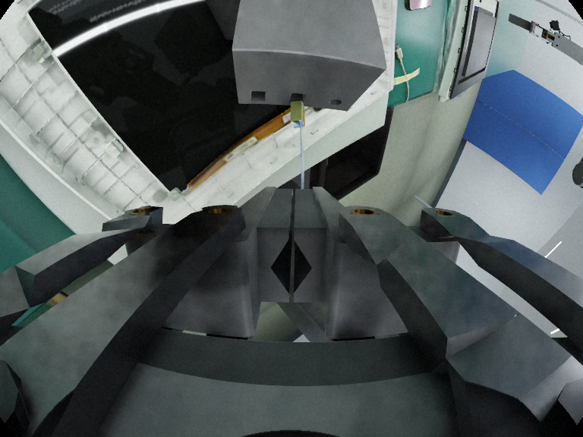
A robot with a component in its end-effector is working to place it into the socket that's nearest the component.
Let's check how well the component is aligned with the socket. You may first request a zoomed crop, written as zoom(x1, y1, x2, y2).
zoom(260, 90, 360, 190)
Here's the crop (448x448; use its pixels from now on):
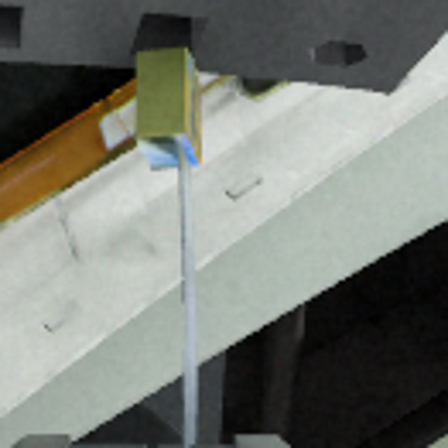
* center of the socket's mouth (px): [168, 36]
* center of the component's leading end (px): [169, 64]
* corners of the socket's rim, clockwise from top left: [142, 12], [209, 18], [191, 59], [129, 54]
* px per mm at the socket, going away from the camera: 4.2
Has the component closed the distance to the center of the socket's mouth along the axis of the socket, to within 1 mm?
yes
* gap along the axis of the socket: 1 mm
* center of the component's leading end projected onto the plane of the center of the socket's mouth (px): [169, 60]
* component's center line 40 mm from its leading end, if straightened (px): [168, 417]
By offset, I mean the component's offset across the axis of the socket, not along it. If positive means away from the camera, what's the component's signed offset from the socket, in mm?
+6 mm
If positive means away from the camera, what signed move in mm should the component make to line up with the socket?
-6 mm
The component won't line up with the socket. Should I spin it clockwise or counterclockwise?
Spin it 22.0° clockwise.
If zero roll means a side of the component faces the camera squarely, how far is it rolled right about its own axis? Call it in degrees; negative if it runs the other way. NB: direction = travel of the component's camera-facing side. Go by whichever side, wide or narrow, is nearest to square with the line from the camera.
-12.2
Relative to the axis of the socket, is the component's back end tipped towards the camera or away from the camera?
towards
